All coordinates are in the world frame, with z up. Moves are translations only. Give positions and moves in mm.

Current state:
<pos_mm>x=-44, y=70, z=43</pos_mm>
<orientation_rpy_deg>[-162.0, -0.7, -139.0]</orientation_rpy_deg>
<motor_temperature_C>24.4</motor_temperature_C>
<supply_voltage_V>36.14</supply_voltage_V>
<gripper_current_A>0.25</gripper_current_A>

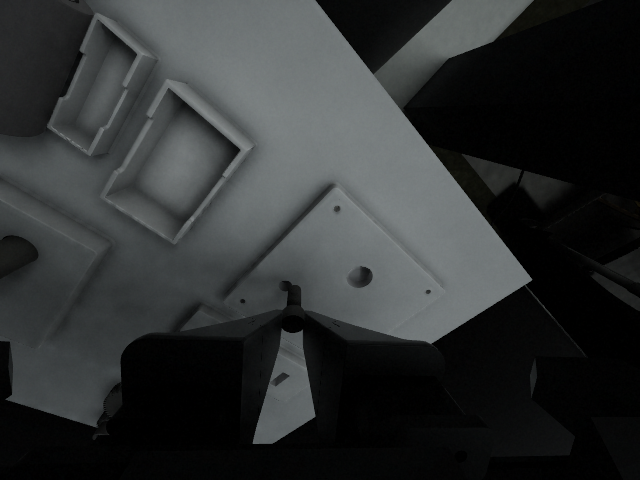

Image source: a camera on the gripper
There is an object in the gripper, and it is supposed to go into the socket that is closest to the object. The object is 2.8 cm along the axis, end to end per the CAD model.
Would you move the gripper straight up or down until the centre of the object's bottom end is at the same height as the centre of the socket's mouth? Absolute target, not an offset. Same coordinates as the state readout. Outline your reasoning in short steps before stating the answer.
Now at x=-44, y=70, z=43
Move by x=0, y=0, z=-9
x: -44 + 0 = -44
y: 70 + 0 = 70
z: 43 - 9 = 34
So: x=-44, y=70, z=34
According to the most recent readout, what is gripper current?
0.25 A
